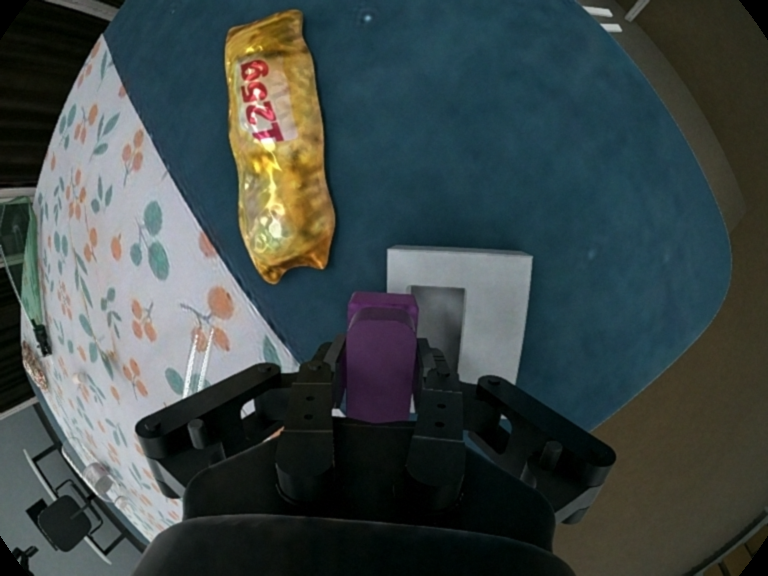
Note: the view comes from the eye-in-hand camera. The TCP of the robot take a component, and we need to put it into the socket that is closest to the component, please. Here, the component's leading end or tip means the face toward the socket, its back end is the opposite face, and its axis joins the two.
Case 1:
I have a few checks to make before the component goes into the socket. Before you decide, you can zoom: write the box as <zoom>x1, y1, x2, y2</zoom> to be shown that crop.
<zoom>210, 160, 500, 450</zoom>
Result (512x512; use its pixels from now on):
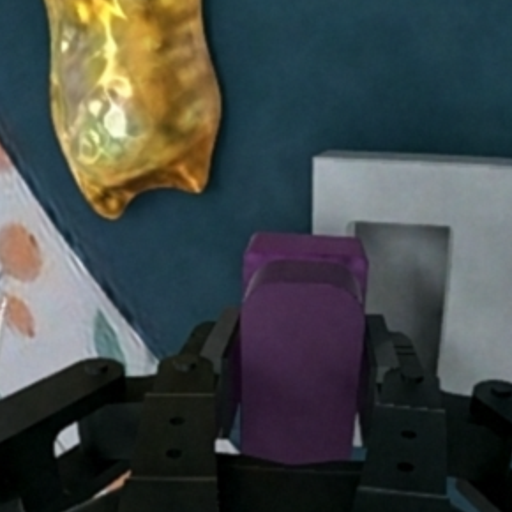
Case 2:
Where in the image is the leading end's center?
[302, 336]
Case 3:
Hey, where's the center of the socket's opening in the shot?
[394, 323]
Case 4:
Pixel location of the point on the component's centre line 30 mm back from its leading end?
[299, 386]
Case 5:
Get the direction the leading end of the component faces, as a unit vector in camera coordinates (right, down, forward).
[0.02, -0.23, 0.97]
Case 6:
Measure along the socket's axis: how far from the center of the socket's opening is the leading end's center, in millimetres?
11.8 mm
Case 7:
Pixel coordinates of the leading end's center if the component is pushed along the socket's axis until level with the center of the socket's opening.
[310, 321]
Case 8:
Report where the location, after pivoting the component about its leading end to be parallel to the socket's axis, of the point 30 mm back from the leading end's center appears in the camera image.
[276, 383]
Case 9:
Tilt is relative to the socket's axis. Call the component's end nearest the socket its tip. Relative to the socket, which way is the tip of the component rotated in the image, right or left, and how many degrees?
Left, 11 degrees
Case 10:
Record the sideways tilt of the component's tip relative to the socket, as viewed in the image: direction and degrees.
Left, 11°
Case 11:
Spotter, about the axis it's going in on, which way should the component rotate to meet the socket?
Counterclockwise
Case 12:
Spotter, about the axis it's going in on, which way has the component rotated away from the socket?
Clockwise
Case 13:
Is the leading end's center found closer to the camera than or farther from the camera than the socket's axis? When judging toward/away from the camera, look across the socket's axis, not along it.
farther
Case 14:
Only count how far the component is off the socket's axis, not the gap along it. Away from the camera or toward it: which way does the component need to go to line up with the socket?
toward
